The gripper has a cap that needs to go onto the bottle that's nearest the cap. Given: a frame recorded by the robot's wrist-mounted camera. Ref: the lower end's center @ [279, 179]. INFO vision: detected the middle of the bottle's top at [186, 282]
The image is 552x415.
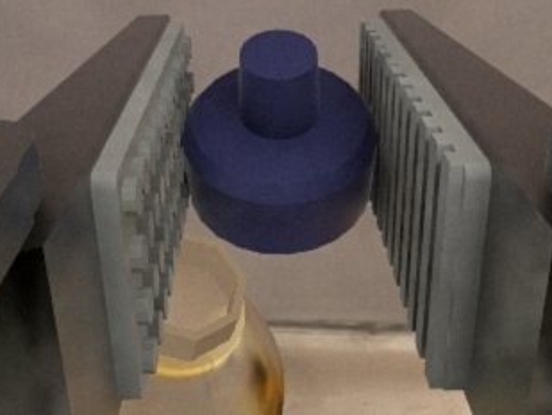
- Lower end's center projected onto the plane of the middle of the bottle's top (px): [242, 271]
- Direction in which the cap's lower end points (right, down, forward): [0.01, 0.66, 0.75]
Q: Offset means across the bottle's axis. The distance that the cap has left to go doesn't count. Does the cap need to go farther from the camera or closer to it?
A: Closer to the camera, by 5.4 mm.
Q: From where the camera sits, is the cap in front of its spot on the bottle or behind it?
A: behind
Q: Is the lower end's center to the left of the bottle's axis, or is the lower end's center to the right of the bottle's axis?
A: Right
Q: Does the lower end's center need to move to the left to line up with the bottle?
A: Yes
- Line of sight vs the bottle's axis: 34°
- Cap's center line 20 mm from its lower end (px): [278, 67]
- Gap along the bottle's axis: 22.8 mm
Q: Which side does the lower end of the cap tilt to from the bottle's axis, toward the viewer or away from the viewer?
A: Away
